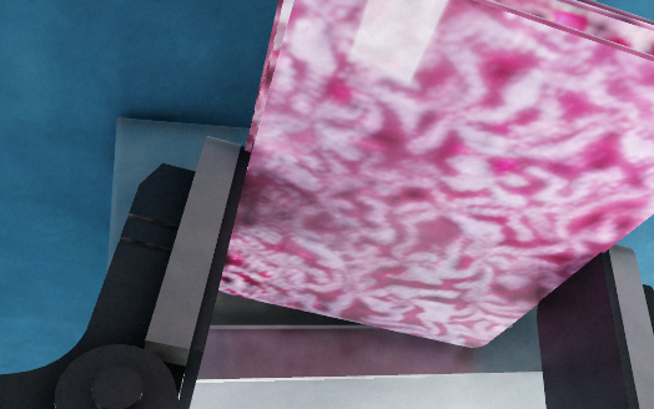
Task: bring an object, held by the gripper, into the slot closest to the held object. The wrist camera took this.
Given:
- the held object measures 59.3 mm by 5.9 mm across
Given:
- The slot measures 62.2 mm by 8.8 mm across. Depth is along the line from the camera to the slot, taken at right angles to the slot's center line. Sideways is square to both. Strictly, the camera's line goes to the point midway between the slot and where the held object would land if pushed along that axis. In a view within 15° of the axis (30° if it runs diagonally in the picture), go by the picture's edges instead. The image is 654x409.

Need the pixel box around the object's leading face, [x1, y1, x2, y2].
[218, 267, 477, 348]

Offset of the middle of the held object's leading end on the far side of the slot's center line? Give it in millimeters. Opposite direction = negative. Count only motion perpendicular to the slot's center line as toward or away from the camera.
-1.7

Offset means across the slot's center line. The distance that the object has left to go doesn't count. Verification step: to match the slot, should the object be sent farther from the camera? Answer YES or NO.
YES

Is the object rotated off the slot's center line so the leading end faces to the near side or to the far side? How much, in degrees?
far side, 7°

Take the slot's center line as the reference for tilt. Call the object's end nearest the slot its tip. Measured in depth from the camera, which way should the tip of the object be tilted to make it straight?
Toward the camera

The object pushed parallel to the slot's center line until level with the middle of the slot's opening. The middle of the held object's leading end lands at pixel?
(352, 313)

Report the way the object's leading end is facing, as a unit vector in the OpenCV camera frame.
[-0.30, 0.44, 0.85]

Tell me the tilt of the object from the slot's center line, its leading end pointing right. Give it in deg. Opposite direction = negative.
-4

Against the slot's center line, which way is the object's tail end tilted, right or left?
right

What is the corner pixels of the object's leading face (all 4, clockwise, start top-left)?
(225, 267), (477, 323), (475, 348), (218, 293)

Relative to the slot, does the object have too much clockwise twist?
Yes.

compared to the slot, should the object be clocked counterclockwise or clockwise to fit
counterclockwise

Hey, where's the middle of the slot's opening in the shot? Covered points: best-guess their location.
(354, 306)
